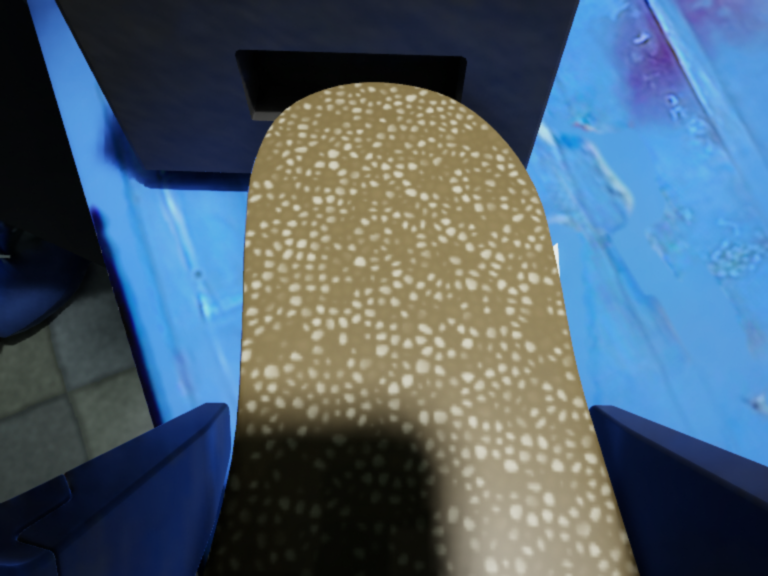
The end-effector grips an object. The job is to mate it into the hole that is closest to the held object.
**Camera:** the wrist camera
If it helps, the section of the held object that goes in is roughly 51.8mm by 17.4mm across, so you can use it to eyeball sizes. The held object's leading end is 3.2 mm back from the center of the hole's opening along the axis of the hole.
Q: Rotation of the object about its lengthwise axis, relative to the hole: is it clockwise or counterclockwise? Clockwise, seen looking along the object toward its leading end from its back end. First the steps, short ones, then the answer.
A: Across its leading end, its midline runs from [346, 105] to [422, 109]
Matched to the hole, that would run from [346, 106] to [422, 107]
So it's rolled about 3° clockwise
Answer: clockwise
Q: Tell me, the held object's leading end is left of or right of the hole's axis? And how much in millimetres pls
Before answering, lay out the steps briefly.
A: Leading end at [384, 107], hole at [352, 90]
Gap along the axis ≈ 3.2 mm
Pushed straight in, it lands at [385, 99]
Its miss has a component of 33.3 px right
Scale that way ≈ 3.8 px/mm
Offset = 33.3 / 3.8 = 8.8 mm
Answer: right, 8.8 mm
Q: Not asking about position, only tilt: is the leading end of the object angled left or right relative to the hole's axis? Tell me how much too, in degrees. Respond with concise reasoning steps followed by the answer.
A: Leading end at [384, 107]
50 mm back along its center line: [381, 267]
If it were straight, that would be at [375, 267]
The difference has a component of 5.8 px right
At about 4.58 px/mm, that's 5.8 / 4.58 = 1.3 mm
Its back end leans asin(1.3 / 50) = 1° that way, so its leading end points left
Answer: left, 1 degree
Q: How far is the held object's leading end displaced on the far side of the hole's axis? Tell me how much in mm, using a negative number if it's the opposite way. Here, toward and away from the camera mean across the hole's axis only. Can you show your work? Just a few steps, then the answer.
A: Leading end at [384, 107], hole at [352, 90]
Gap along the axis ≈ 3.2 mm
Pushed straight in, it lands at [385, 99]
Its miss has a component of 5.2 px away from the camera
Scale that way ≈ 3.02 px/mm
Offset = 5.2 / 3.02 = 1.7 mm
Answer: 1.7
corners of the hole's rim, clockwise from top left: [233, 49], [467, 56], [457, 127], [251, 120]
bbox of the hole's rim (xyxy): [233, 49, 467, 127]
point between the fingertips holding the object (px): [398, 431]
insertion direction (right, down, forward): [0.04, -0.86, 0.51]
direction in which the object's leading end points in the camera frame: [0.02, -0.86, 0.51]
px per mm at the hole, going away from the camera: 3.1
